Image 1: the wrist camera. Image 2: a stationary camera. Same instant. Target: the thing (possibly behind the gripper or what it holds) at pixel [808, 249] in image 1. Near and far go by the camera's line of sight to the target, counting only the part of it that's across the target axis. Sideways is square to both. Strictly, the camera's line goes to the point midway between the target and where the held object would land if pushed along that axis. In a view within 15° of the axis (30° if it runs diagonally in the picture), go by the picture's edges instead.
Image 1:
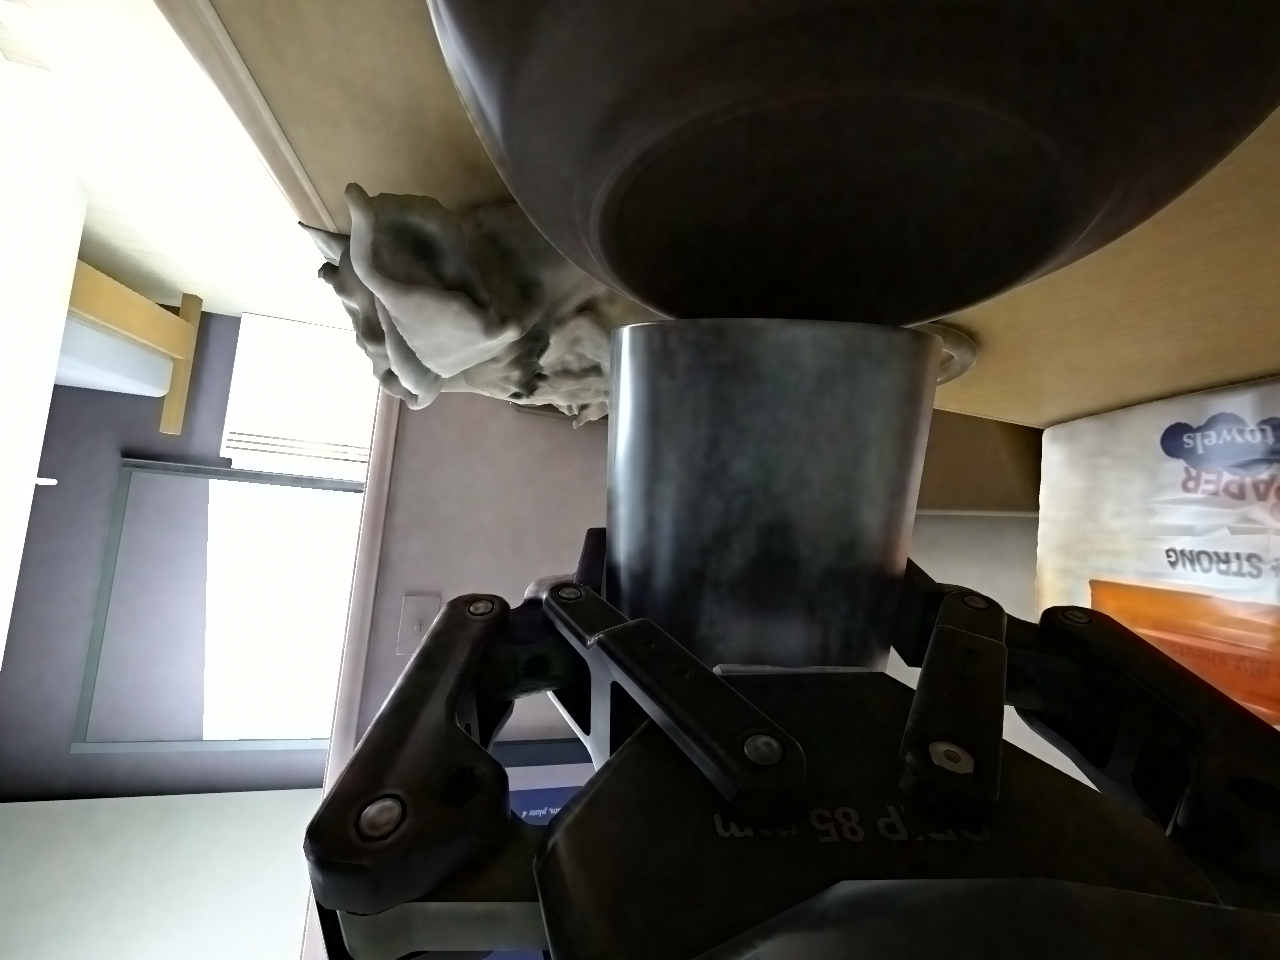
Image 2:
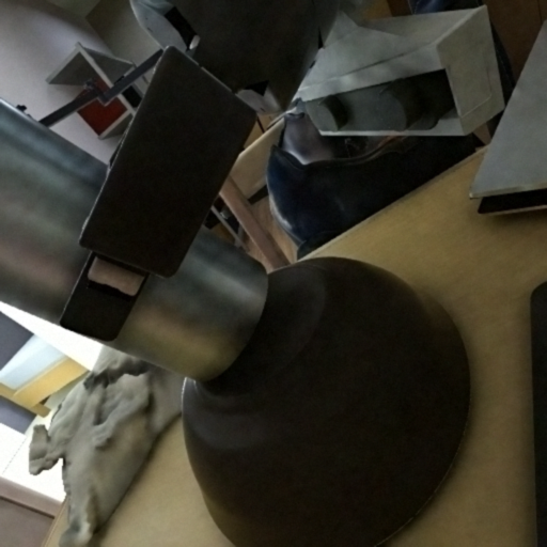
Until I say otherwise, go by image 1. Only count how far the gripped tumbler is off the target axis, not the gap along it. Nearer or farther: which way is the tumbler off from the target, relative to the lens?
Farther
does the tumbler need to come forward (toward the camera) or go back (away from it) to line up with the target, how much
forward, 11.9 mm
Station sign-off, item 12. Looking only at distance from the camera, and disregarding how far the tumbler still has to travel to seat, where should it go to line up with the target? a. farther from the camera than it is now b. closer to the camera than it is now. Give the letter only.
b
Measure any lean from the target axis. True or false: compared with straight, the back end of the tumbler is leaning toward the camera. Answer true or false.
false
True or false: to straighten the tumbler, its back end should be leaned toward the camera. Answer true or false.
true
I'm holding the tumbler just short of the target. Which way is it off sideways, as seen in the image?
Left.
